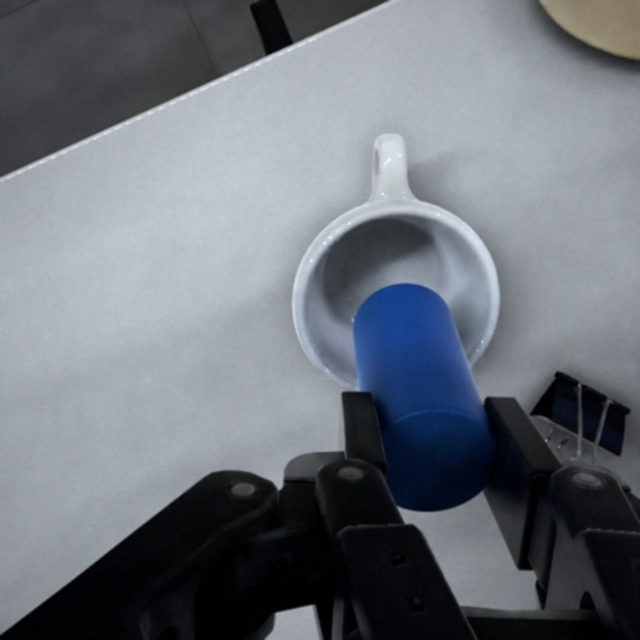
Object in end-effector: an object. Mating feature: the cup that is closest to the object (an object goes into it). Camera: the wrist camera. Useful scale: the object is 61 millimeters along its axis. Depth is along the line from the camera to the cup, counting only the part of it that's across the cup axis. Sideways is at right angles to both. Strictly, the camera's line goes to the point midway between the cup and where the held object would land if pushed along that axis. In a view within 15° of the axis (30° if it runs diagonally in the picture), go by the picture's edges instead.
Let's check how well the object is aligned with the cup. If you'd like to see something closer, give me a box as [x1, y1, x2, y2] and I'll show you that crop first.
[220, 180, 580, 540]
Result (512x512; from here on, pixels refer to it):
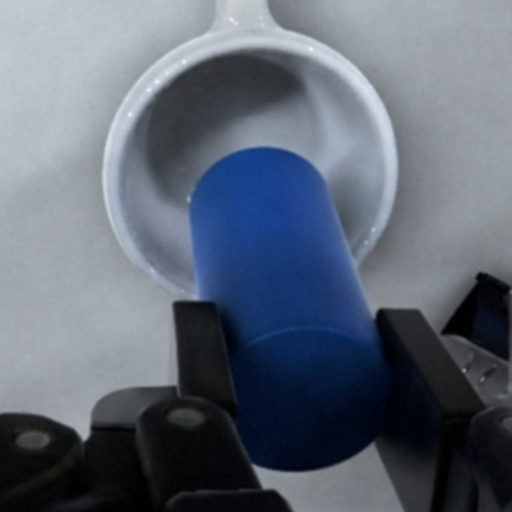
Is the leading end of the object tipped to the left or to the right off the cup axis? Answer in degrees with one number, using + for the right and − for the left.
7
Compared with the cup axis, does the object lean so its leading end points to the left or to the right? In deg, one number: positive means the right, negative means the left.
7
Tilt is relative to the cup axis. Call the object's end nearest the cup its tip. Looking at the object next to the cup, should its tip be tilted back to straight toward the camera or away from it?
Its tip should be tilted back away from the camera.
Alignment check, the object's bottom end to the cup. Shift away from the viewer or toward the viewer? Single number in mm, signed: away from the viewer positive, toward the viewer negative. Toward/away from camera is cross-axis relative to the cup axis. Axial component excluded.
-3.6
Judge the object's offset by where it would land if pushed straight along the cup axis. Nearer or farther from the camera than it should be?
farther
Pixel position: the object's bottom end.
(259, 209)
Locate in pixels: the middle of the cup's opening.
(254, 183)
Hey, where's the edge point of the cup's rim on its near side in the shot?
(194, 65)
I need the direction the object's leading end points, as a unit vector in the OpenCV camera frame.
[-0.01, -0.49, 0.87]
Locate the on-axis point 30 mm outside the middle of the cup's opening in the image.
(277, 229)
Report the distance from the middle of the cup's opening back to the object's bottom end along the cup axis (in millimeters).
5.9
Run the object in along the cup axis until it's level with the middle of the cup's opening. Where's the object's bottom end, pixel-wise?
(255, 200)
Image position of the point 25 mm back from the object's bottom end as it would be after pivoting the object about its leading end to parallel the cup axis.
(280, 251)
